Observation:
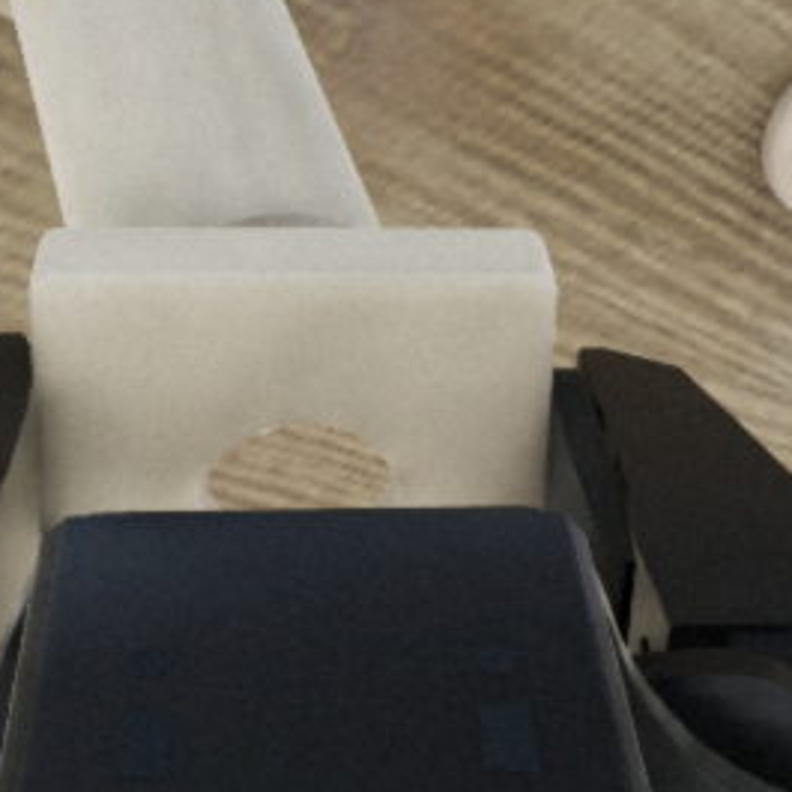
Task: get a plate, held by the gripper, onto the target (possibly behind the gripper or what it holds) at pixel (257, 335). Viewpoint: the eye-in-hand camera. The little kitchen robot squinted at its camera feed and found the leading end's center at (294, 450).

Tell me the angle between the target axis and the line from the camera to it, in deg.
47
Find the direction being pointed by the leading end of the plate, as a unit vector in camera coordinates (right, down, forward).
[-0.10, -0.37, 0.92]
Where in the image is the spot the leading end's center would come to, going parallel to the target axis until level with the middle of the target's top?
(258, 352)
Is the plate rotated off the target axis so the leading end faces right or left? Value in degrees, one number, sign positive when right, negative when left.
10
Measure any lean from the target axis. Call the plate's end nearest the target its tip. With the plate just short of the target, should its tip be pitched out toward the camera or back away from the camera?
Out toward the camera
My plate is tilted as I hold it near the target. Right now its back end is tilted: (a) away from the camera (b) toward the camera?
b
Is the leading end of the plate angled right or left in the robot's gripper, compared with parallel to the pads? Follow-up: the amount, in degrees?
0 degrees
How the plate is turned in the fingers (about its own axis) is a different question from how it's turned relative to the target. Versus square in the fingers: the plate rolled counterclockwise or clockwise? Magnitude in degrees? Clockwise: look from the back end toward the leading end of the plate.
1 degree counterclockwise
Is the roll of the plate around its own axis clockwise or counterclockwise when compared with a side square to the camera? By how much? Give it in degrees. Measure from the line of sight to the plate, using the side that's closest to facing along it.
2 degrees clockwise
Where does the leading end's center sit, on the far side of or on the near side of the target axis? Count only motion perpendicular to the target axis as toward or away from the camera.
far side
